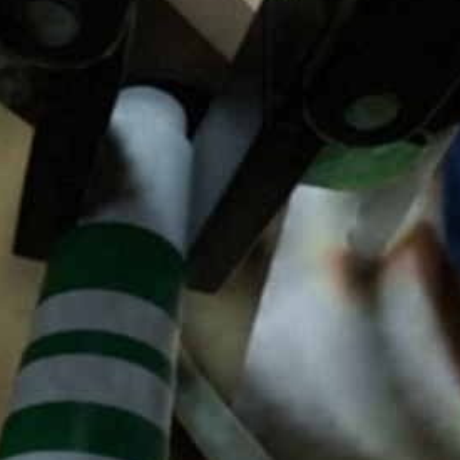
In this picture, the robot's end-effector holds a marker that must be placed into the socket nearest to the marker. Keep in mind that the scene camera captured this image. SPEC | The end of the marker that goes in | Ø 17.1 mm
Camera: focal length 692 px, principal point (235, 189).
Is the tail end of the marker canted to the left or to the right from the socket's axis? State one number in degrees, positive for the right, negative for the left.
-1

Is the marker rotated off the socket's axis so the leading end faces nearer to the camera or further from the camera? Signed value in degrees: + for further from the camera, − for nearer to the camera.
0

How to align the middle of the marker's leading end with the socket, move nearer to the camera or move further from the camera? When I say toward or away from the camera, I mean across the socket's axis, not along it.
Further

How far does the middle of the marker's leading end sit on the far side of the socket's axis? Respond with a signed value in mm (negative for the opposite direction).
-2.4

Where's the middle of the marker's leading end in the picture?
(144, 120)

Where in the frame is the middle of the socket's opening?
(160, 125)

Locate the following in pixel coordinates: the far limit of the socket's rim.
(154, 167)

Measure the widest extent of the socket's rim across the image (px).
119

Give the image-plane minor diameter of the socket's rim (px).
90

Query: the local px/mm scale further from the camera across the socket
4.7

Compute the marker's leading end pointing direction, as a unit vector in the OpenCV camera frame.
[0.03, -0.72, 0.70]

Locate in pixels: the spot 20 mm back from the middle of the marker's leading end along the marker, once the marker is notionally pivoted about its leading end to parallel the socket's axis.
(130, 214)

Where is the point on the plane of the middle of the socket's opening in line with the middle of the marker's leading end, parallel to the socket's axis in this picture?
(146, 112)

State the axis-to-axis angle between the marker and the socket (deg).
1
